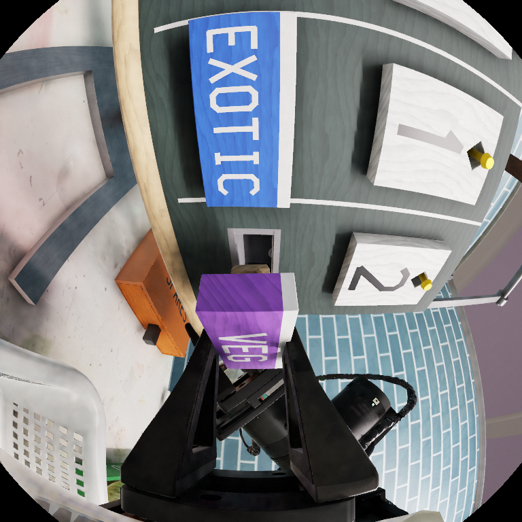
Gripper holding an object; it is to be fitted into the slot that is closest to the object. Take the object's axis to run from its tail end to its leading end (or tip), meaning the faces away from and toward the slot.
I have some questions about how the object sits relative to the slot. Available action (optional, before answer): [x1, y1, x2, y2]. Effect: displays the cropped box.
[150, 170, 360, 380]
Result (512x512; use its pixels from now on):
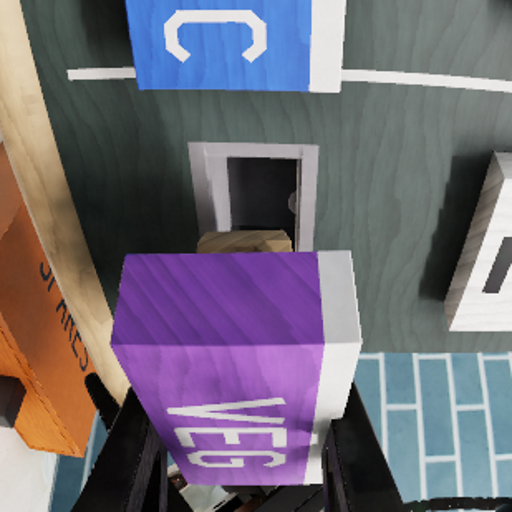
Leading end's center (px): (249, 284)
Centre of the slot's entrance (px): (255, 227)
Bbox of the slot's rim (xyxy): [207, 156, 300, 286]
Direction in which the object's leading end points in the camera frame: [-0.01, -0.75, 0.66]
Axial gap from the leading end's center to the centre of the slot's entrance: 16.2 mm
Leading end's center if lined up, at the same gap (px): (249, 278)
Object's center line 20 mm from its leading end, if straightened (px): (240, 359)
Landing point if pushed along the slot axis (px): (255, 233)

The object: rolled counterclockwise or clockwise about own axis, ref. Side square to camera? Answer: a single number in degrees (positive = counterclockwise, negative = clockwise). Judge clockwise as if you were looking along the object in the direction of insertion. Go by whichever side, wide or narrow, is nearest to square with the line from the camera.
3

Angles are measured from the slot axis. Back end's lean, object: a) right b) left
a

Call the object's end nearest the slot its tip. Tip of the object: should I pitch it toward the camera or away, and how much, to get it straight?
Away, 5°

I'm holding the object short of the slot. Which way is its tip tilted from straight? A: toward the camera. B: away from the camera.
A

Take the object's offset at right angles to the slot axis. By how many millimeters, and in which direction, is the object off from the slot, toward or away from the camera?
1.9 mm away from the camera
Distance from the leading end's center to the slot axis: 1.9 mm
